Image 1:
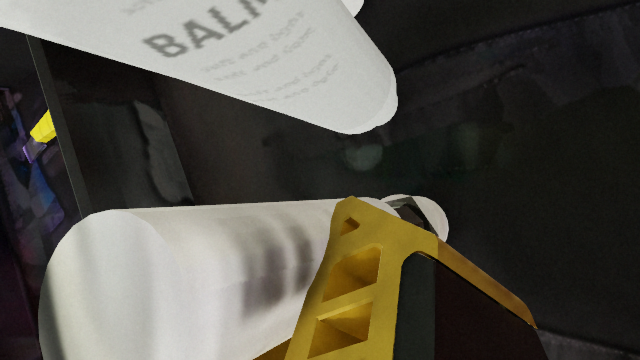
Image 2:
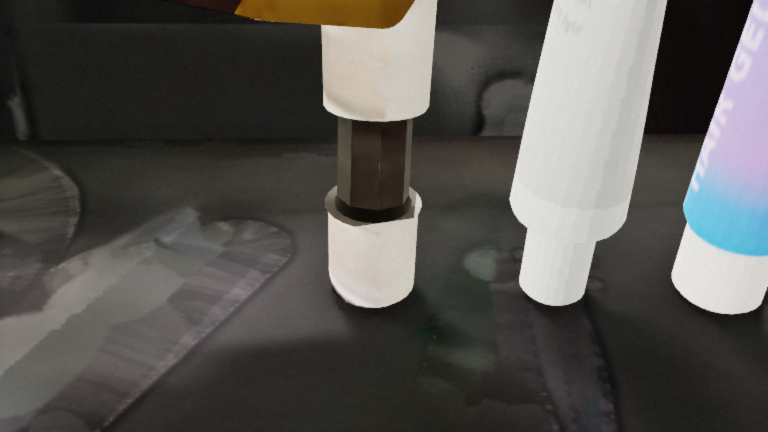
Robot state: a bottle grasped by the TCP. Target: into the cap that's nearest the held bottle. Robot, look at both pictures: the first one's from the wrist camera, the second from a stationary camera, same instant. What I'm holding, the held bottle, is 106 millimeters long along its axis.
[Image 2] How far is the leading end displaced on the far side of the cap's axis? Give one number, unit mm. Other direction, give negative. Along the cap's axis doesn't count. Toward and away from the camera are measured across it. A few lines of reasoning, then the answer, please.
Image 2: leading end at (373, 195), cap at (373, 202)
Image 1: leading end at (398, 233), cap at (400, 232)
Let g be the gap along the axis, d the offset away from image 2's camera, and s the offset to the right in image 2
s ≈ 0.0 mm
In image 2 it looks 1.6 mm out along the axis: 0.84 g + 0.54 d = 1.6
In image 1 it looks 0.5 mm out along the axis: 0.24 g + 0.97 d + 0.03 s = 0.5
Solving: g = 1.9 mm, d = 0.1 mm
=> 0.1

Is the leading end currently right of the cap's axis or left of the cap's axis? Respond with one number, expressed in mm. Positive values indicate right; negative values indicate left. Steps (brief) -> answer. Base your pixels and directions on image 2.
Leading end at (373, 195), cap at (373, 202)
Gap along the axis ≈ 1.9 mm
Pushed straight in, it lands at (372, 202)
Its miss has a component of 0.0 px left
Scale that way ≈ 4.13 px/mm
Offset = 0.0 / 4.13 = 0.0 mm
=> 0.0

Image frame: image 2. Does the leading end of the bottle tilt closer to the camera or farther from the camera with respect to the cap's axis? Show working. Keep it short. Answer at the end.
If it were straight, the bottle would be seen about 58° from end-on
It's seen about 67° from end-on
Its tail end leans 67 - 58 = 9° farther from the camera, so its leading end points closer to the camera
=> closer
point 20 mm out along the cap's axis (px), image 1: (382, 237)
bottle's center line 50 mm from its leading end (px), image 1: (315, 258)
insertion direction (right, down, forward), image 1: [0.37, 0.03, 0.93]
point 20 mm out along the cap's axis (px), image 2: (375, 128)
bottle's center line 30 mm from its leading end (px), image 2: (375, 72)
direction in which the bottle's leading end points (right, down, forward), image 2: [-0.03, 0.91, 0.42]
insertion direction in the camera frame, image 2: [-0.04, 0.83, 0.55]
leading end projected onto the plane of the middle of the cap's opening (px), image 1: (400, 232)
